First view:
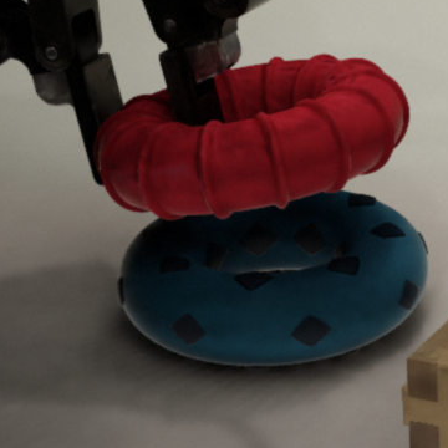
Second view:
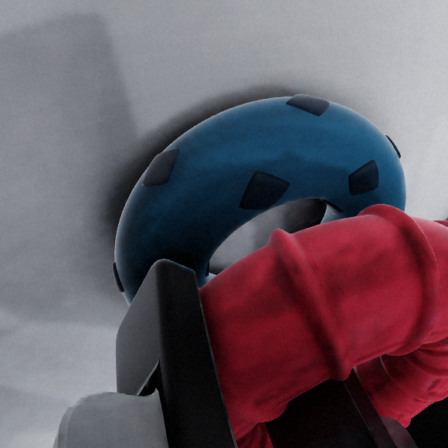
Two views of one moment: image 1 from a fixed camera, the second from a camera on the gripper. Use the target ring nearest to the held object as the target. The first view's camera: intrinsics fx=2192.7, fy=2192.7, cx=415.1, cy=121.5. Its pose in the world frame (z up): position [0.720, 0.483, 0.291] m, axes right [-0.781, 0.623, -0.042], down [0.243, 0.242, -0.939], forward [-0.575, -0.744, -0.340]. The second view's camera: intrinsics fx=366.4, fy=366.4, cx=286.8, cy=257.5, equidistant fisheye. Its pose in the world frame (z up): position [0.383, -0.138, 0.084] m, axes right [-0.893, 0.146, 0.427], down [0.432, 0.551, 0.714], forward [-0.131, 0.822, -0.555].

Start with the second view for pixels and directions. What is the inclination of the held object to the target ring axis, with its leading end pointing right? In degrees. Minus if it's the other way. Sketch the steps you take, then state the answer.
Leading end at (309, 335)
10 mm back along its center line: (324, 364)
If it were straight, that would be at (326, 365)
The difference has a component of 1.4 px left
At about 3.84 px/mm, that's 1.4 / 3.84 = 0.4 mm
Its back end leans asin(0.4 / 10) = 2° that way, so its leading end points right
Final answer: 2
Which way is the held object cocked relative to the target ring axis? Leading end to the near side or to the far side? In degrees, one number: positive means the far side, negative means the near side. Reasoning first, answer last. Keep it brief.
If it were straight, the held object would be seen about 69° from end-on
It's seen about 60° from end-on
Its back end leans 69 - 60 = 9° to the near side, so its leading end points to the far side
Final answer: 9
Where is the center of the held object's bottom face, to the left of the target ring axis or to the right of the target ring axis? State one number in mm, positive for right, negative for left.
-3.4
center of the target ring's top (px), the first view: (271, 228)
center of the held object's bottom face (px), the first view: (260, 178)
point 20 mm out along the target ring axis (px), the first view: (267, 168)
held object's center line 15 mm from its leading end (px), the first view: (251, 132)
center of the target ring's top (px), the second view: (291, 279)
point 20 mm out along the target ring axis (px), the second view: (323, 334)
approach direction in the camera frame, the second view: [-0.43, -0.71, 0.55]
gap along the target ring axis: 17.9 mm
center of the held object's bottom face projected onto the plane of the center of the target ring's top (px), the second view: (282, 286)
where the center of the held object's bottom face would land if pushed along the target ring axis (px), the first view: (264, 232)
